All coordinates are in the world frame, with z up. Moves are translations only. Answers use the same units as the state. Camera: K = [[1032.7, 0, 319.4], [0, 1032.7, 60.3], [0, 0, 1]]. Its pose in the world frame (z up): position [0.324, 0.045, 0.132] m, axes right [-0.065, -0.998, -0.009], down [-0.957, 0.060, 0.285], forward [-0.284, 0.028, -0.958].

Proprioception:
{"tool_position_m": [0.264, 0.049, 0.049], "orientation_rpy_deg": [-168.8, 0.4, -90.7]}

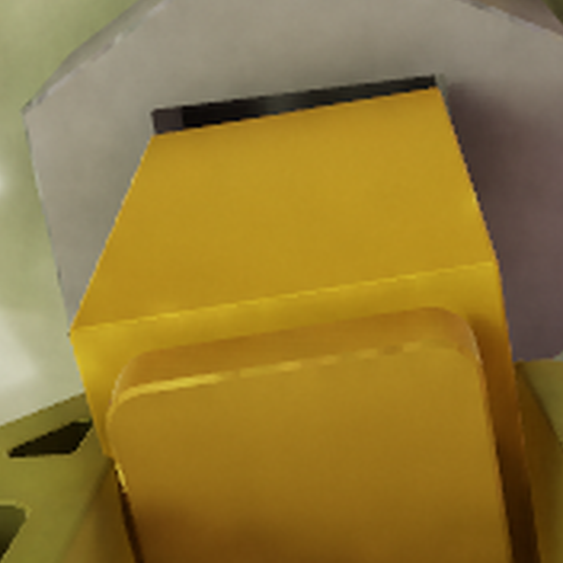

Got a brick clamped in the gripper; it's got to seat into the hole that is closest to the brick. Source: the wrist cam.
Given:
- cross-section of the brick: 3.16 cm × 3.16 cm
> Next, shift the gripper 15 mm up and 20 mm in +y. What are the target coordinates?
[0.264, 0.069, 0.064]
